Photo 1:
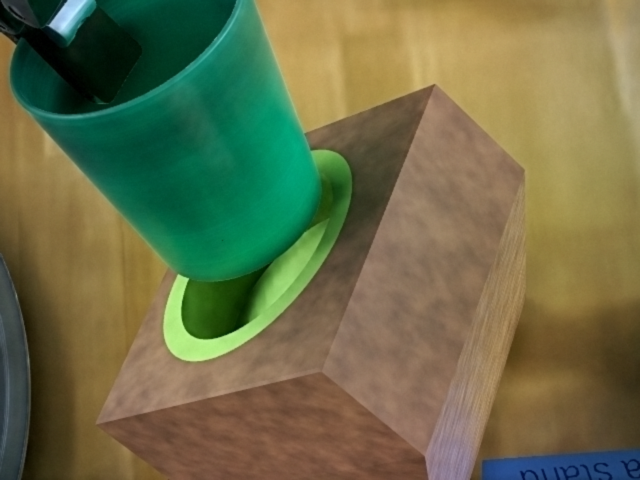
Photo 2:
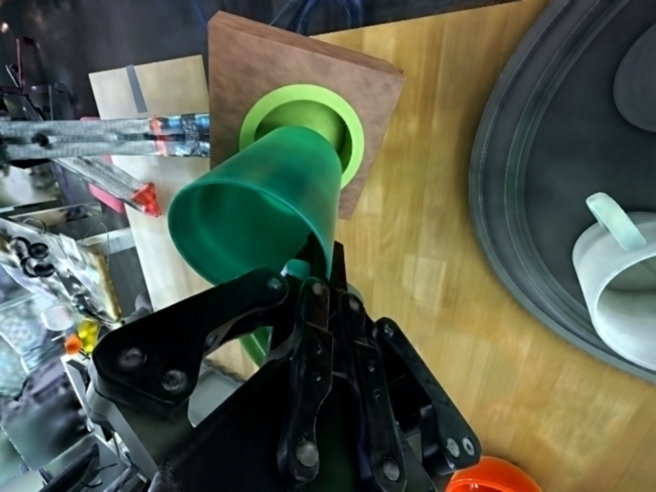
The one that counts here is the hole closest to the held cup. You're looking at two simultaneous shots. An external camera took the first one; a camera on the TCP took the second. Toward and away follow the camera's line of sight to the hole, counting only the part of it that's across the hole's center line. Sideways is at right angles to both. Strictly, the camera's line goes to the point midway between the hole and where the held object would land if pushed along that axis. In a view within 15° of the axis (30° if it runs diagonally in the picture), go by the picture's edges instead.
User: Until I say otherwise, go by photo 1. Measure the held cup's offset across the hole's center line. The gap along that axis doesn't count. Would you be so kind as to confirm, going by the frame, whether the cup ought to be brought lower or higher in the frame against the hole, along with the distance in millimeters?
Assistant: Lower, 5.9 mm
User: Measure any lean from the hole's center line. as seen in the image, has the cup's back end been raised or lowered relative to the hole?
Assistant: it's been raised.
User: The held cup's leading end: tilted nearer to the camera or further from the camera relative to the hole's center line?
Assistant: Further
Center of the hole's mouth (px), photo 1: (255, 253)
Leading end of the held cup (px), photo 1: (242, 217)
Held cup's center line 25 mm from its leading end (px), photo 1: (208, 163)
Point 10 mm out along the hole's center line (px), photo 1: (233, 234)
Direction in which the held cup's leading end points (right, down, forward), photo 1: [0.38, 0.66, 0.65]
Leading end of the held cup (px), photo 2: (300, 168)
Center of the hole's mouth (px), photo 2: (303, 152)
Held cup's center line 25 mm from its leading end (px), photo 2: (288, 187)
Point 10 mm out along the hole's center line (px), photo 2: (304, 159)
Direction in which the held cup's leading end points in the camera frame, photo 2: [0.21, -0.67, 0.72]
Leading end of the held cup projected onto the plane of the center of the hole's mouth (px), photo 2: (299, 159)
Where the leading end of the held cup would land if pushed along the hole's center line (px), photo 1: (265, 237)
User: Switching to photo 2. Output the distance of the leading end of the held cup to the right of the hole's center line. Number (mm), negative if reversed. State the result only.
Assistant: -3.9
